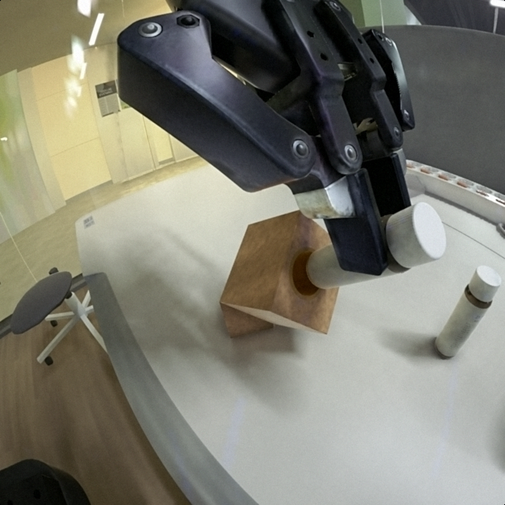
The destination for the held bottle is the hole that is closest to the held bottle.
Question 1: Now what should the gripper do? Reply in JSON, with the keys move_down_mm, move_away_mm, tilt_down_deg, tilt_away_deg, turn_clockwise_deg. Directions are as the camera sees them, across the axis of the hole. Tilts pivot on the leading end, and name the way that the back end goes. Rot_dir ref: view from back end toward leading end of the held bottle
{"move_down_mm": 2.3, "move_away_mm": -5.9, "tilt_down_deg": 8, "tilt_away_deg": 20, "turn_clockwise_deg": 0}

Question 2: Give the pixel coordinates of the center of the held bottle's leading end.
(322, 269)

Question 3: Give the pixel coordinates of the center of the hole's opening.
(308, 273)

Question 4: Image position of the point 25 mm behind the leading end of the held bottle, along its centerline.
(347, 261)

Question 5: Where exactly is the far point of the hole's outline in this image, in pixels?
(322, 273)

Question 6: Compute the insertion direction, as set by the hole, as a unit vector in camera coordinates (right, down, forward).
[-0.57, 0.08, 0.81]

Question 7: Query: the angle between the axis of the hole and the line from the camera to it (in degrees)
48°

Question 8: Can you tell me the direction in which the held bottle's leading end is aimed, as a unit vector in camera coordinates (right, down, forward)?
[-0.26, 0.23, 0.94]

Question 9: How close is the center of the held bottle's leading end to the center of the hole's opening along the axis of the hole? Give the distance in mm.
6.2 mm

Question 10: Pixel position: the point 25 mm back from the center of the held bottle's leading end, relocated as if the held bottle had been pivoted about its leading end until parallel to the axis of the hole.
(358, 267)

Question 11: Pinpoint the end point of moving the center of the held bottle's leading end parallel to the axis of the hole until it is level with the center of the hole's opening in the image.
(314, 269)
